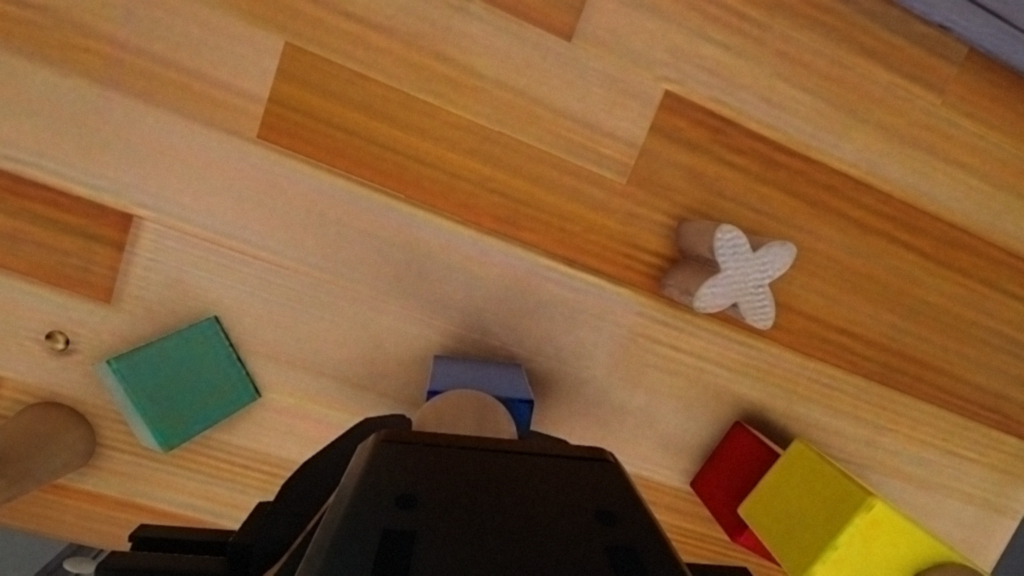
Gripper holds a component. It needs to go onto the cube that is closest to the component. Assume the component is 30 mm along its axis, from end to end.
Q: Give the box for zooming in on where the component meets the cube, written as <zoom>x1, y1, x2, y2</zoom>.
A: <zoom>310, 300, 540, 530</zoom>
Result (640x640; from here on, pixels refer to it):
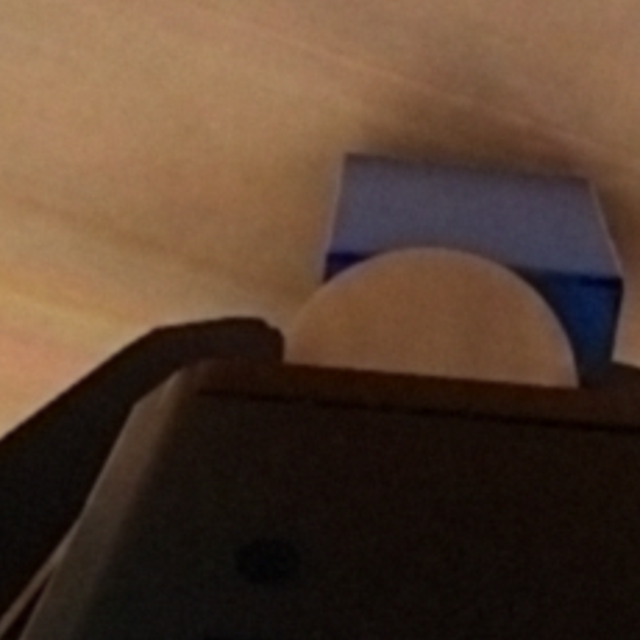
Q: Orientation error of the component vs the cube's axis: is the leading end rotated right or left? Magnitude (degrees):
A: Right, 1 degree
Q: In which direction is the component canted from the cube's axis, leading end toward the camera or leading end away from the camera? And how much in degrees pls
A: Away, 1 degree
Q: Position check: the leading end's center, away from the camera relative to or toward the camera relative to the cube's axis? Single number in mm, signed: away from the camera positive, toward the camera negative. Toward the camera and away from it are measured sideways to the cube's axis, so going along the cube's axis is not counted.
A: -2.8
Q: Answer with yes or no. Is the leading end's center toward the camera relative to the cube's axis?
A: Yes
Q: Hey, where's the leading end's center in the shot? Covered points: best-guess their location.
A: (425, 387)
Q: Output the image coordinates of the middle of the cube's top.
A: (456, 410)
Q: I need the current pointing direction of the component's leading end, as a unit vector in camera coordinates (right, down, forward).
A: [-0.08, -0.18, 0.98]
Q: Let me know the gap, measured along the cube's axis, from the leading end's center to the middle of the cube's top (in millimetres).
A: 0.5 mm
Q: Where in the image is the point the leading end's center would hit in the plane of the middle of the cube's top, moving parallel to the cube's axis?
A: (425, 385)
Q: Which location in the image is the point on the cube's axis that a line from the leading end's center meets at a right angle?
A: (457, 412)
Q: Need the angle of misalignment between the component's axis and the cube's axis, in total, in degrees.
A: 1 degree
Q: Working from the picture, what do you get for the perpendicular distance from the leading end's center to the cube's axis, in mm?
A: 4.1 mm
